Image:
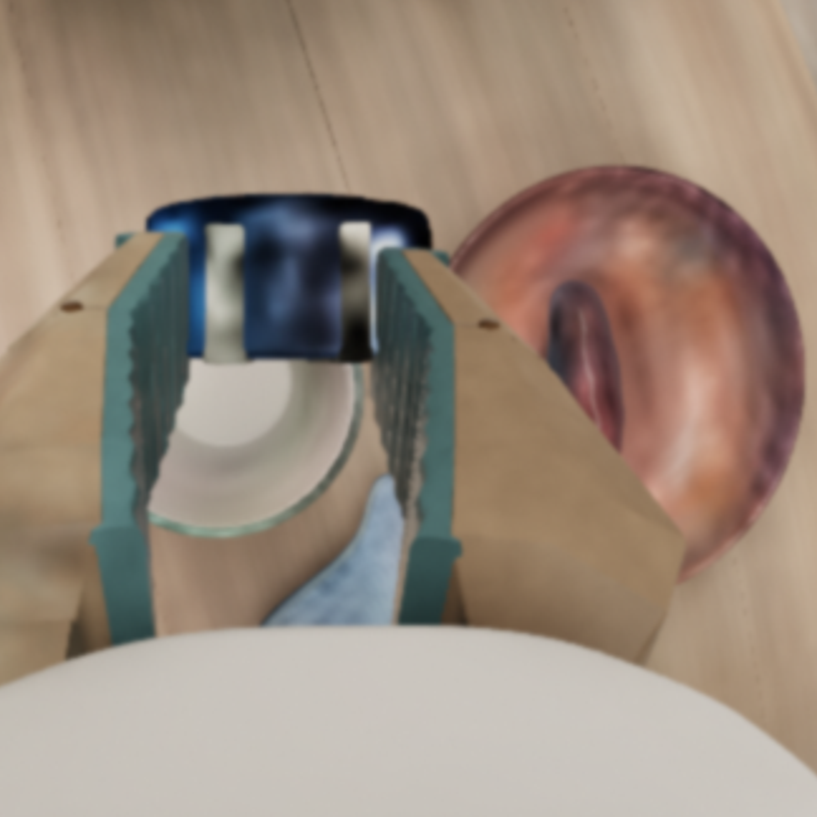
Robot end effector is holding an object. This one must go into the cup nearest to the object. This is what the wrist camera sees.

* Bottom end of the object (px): (278, 315)
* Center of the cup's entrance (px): (215, 393)
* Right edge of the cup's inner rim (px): (356, 391)
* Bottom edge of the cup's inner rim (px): (215, 530)
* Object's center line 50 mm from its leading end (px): (280, 305)
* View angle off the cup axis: 3°

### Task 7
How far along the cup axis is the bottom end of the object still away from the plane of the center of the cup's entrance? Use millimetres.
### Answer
Can't tell exactly from nearly end-on: probably 0 to 20 mm. A side view would settle it.
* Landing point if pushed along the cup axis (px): (277, 316)

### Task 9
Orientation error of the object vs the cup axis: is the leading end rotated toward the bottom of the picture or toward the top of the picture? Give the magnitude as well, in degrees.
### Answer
Down, 1°

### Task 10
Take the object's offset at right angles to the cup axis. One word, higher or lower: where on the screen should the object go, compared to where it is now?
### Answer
lower

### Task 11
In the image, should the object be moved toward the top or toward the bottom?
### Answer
Bottom

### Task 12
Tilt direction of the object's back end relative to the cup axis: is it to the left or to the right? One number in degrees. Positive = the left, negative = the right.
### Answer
1

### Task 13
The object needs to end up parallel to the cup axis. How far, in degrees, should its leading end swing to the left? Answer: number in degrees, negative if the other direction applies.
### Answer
1
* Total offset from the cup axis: 34.9 mm
